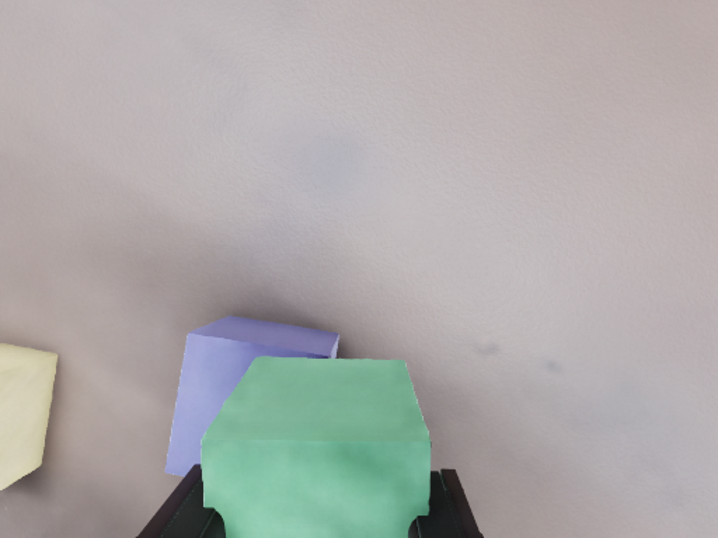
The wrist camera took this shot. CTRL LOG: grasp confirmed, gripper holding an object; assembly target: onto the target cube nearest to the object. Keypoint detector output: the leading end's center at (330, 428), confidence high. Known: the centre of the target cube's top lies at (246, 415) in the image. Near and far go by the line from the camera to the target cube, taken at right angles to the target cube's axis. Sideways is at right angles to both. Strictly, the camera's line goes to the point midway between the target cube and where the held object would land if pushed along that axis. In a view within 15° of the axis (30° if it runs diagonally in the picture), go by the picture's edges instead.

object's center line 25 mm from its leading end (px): (325, 464)
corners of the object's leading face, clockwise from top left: (255, 355), (405, 357), (401, 496), (258, 495)
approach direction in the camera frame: [0.02, -0.03, 1.00]
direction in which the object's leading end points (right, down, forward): [0.00, -0.18, 0.98]
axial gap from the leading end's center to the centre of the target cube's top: 6.7 mm
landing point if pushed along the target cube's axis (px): (331, 422)

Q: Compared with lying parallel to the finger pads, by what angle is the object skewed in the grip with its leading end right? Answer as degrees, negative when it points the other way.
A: 0

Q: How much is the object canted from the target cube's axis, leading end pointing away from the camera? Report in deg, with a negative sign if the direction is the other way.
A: -7

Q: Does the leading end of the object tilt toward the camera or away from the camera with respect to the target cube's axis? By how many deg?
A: 7° toward

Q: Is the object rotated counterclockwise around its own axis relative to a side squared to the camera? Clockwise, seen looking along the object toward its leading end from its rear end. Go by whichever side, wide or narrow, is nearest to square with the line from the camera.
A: yes

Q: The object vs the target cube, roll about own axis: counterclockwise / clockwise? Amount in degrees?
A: 9° counterclockwise
